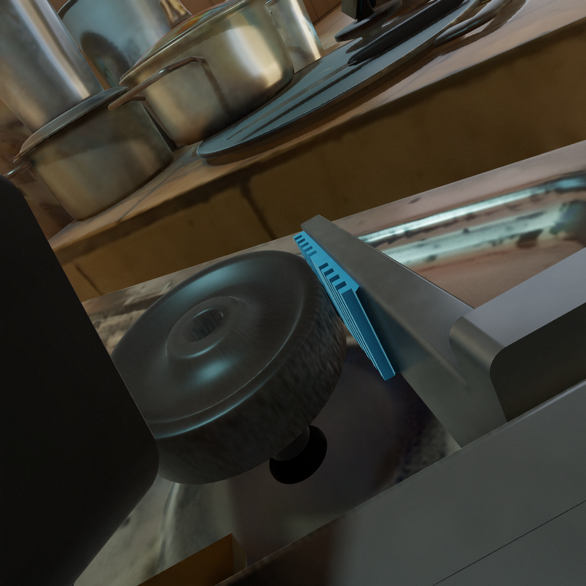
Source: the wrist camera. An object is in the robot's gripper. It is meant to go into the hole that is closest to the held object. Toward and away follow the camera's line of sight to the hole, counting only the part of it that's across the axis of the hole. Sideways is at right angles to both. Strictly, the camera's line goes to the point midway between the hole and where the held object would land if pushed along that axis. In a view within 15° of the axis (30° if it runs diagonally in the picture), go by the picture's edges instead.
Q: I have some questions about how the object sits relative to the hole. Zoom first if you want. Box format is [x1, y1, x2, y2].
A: [120, 310, 380, 570]
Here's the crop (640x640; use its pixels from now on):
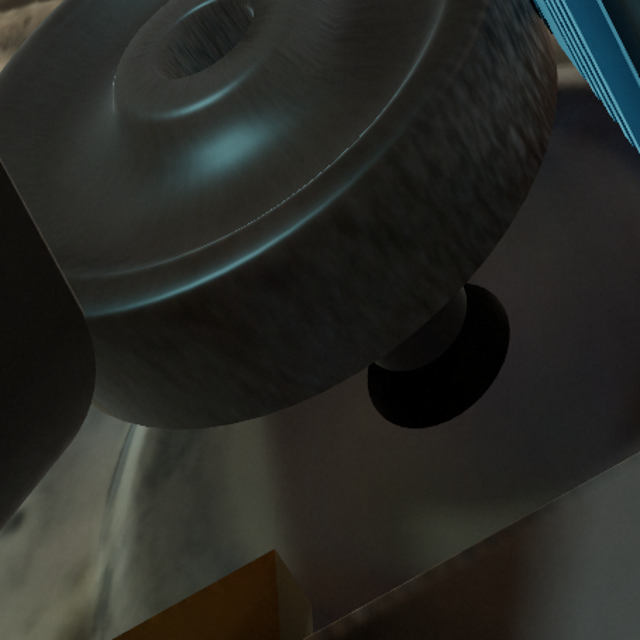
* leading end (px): [417, 321]
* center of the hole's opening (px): [437, 352]
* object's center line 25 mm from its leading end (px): [328, 205]
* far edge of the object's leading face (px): [390, 288]
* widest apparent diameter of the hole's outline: 166 px
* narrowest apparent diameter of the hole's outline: 118 px
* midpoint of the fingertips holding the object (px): [219, 30]
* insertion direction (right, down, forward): [0.47, 0.74, 0.48]
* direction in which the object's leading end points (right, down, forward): [0.41, 0.73, 0.55]
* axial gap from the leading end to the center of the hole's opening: 6 mm
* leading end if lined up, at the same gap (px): [414, 324]
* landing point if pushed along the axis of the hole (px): [439, 349]
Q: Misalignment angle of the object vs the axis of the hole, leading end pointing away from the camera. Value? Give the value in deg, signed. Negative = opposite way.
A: 5.2
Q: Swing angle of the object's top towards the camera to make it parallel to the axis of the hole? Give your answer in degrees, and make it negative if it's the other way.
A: -5.2
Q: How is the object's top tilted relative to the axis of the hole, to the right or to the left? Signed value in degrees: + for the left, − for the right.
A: -1.1
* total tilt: 5.3°
